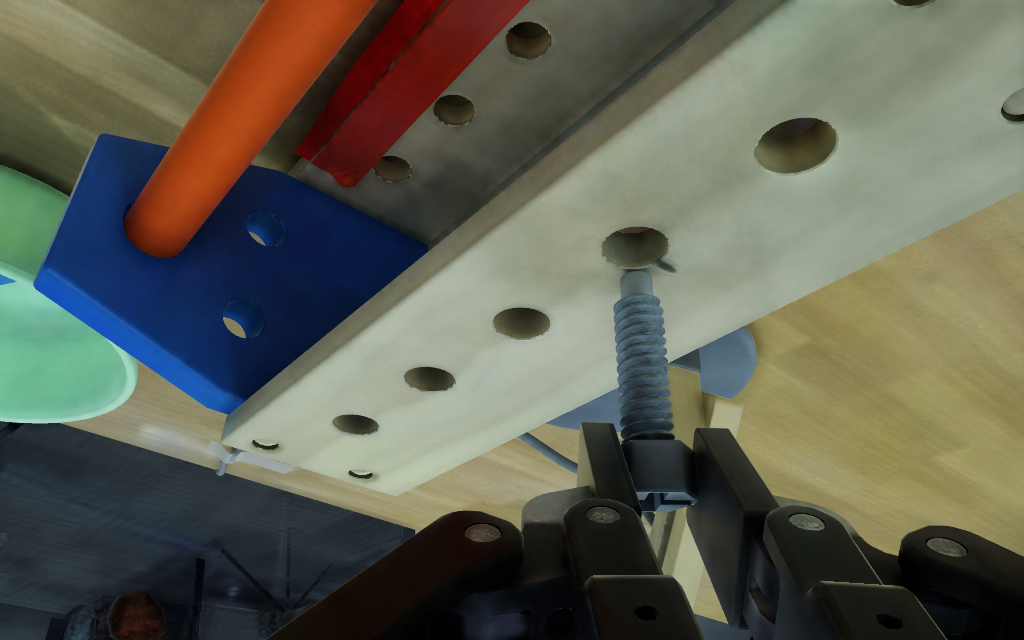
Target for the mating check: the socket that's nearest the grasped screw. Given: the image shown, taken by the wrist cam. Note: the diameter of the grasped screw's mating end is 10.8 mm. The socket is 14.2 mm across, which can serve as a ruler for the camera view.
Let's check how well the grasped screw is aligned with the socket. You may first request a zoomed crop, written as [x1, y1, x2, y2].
[500, 210, 820, 530]
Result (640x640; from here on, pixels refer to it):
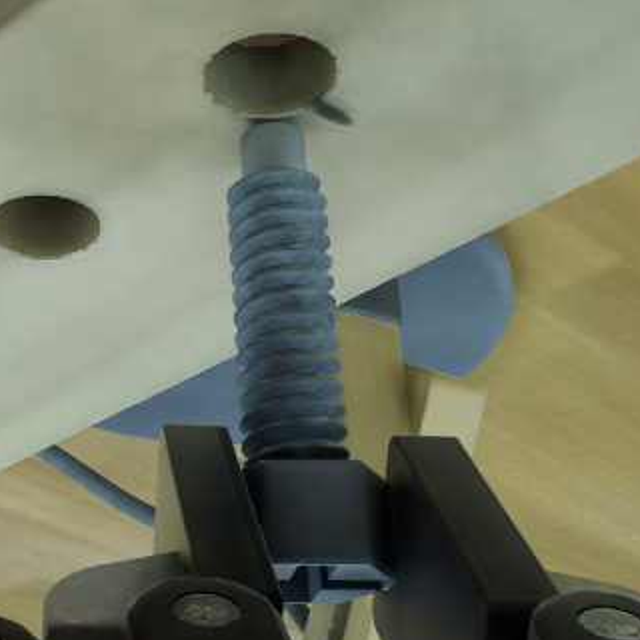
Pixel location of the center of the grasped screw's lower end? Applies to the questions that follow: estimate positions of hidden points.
(271, 135)
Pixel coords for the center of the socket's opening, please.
(270, 76)
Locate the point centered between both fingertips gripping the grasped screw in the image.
(300, 522)
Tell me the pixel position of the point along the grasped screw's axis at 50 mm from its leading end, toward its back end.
(304, 572)
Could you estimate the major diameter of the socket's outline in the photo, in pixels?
133 px
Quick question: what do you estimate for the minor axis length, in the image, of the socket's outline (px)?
81 px
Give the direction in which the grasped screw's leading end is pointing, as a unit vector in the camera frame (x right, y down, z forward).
[0.00, -0.90, 0.44]
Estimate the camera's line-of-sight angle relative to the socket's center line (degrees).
52°
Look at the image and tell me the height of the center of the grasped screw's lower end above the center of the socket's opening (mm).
1.2 mm
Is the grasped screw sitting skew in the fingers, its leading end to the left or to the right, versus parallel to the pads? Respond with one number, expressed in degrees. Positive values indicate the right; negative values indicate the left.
-1
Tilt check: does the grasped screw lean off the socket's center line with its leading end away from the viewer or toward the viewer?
Toward
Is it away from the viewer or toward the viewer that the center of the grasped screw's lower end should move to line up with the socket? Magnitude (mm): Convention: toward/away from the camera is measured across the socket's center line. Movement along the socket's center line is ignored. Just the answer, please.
Toward, 9.2 mm
